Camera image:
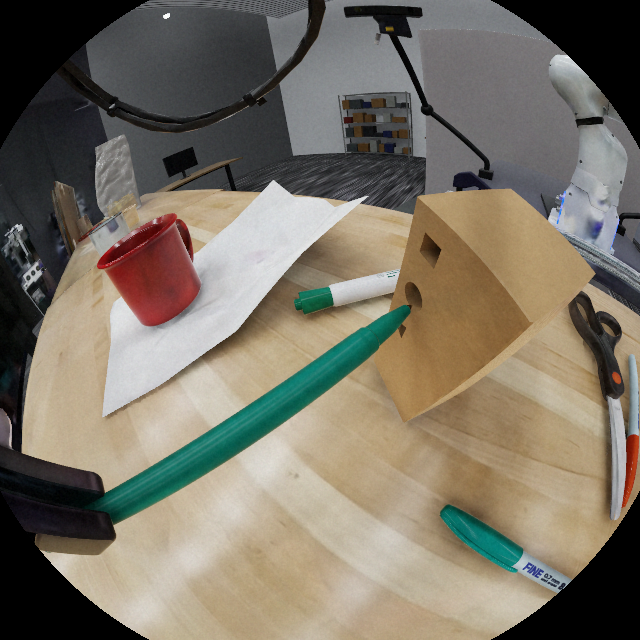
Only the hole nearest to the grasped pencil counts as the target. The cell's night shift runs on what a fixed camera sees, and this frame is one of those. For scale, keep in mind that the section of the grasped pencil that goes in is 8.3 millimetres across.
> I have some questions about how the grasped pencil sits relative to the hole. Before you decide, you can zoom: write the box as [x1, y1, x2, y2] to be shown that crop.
[320, 230, 460, 370]
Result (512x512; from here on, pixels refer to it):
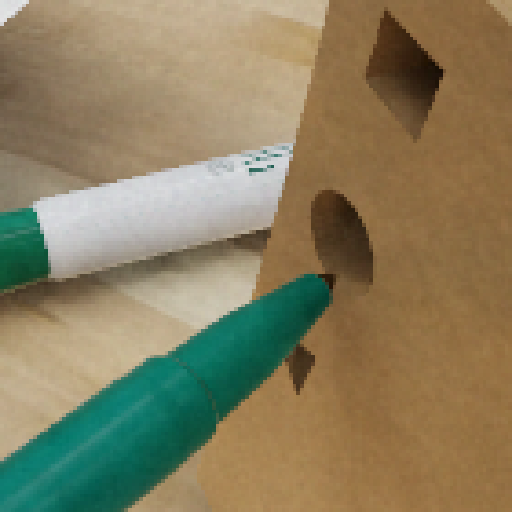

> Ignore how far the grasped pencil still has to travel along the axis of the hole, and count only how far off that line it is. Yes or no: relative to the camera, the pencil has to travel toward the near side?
Yes

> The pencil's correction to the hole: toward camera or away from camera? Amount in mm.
Toward camera, 2.4 mm.

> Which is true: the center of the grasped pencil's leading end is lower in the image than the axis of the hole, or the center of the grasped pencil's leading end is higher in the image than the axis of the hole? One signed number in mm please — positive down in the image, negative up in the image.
+2.3

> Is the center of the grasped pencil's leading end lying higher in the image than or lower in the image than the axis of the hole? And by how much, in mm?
Lower, 2.3 mm

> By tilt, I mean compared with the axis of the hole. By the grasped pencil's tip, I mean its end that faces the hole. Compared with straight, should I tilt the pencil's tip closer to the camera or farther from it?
Closer to the camera.

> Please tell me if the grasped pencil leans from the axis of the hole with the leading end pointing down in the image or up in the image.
Up

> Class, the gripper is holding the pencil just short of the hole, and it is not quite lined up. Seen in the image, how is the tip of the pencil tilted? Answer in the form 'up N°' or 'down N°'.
up 13°
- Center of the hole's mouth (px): (341, 244)
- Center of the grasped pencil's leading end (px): (336, 274)
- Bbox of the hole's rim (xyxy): [310, 189, 374, 298]
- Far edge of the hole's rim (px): (316, 253)
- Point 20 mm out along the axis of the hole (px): (137, 315)
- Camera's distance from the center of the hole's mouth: 8.2 cm

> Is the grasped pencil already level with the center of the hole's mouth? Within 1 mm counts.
Yes
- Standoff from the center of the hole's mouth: 0.2 mm
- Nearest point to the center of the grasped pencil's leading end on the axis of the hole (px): (339, 244)
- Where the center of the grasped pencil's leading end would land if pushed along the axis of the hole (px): (338, 273)
